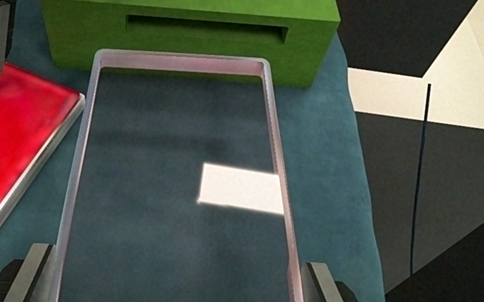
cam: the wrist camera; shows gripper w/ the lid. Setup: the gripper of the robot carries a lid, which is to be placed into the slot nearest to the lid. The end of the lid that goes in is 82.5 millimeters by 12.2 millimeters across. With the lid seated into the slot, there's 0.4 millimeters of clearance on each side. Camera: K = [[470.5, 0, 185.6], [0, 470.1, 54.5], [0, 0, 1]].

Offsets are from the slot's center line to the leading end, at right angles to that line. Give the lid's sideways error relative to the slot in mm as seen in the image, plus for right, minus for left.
-11.4 mm
